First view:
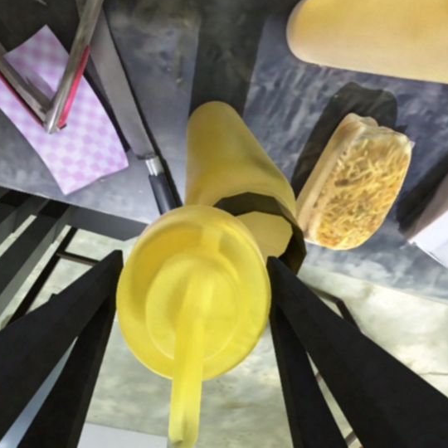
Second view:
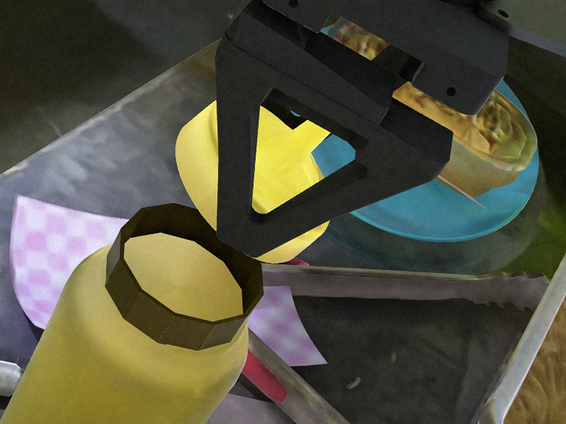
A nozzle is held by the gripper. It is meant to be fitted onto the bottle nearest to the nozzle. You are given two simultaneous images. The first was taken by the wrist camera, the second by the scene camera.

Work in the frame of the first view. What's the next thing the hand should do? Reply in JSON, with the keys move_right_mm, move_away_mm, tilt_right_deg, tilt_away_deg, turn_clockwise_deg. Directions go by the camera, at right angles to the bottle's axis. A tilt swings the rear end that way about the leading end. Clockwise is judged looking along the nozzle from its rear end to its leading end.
{"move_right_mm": 25.5, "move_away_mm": 8.7, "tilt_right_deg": 0, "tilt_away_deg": 18, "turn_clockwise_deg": 0}
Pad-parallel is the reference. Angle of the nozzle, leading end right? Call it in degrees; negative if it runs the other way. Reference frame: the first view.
1
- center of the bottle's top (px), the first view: x=252, y=256
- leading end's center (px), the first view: x=194, y=274
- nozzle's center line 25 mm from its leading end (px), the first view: x=191, y=322
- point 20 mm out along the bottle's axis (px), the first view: x=264, y=297
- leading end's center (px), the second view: x=239, y=191
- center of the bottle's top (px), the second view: x=192, y=261
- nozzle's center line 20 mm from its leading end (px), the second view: x=280, y=158
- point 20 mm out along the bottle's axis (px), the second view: x=216, y=220
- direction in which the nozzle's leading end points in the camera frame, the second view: [-0.68, 0.53, 0.51]
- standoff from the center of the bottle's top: 12.9 mm
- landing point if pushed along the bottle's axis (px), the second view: x=224, y=217
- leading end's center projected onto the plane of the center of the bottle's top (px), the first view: x=194, y=249
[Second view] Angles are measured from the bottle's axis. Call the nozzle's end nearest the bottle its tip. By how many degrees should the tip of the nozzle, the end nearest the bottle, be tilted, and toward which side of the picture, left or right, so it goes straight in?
17° to the right
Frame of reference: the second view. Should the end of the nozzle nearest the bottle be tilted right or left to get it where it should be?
right
